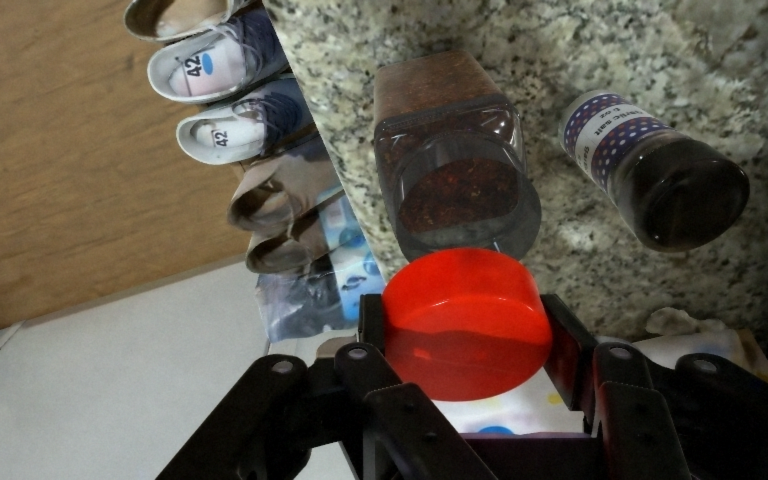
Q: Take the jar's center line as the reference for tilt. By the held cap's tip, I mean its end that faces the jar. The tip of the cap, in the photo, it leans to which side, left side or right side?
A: right
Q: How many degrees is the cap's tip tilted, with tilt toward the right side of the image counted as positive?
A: 2°
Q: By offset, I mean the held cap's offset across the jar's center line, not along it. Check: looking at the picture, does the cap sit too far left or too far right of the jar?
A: Too far left
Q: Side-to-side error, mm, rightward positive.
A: -11.0 mm
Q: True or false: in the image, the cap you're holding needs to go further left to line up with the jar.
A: False
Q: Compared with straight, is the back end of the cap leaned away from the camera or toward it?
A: Away from the camera
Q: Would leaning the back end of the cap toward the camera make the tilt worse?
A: No
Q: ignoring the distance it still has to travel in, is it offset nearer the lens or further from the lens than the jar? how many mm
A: further from the lens, 23.7 mm
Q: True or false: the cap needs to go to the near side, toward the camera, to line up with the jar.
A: True
